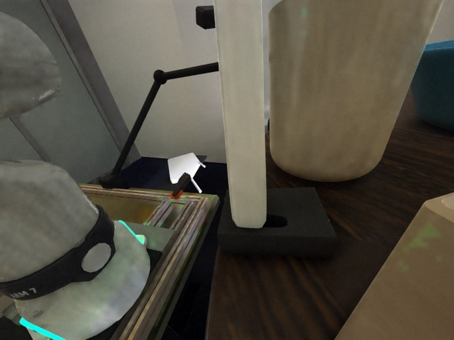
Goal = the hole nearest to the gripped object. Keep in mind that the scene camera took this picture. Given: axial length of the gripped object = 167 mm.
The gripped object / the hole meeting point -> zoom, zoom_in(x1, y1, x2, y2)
zoom_in(180, 90, 360, 270)
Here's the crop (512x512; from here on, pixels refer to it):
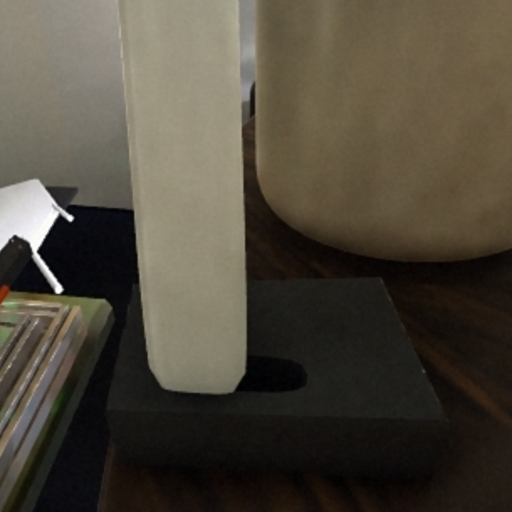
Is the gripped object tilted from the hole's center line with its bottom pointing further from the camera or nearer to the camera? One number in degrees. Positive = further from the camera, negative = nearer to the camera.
3
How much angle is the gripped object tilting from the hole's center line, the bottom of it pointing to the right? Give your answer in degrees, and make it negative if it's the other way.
-2
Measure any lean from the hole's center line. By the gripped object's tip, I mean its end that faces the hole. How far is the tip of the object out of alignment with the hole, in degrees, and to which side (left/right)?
2 degrees, left
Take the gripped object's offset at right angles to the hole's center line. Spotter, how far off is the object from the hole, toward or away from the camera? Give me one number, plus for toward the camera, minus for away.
+3.7 mm
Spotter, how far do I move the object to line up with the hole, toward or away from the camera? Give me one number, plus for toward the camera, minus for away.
-3.7 mm
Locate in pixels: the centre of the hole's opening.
(244, 372)
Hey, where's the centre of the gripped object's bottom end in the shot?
(197, 385)
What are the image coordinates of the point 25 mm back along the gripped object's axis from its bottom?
(190, 268)
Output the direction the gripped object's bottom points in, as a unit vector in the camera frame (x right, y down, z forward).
[0.11, 0.81, 0.57]
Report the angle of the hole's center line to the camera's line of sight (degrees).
40
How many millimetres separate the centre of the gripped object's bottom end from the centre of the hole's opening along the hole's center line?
1.4 mm
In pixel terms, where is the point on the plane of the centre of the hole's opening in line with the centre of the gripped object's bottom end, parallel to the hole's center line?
(198, 391)
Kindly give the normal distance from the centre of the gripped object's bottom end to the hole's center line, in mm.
8.6
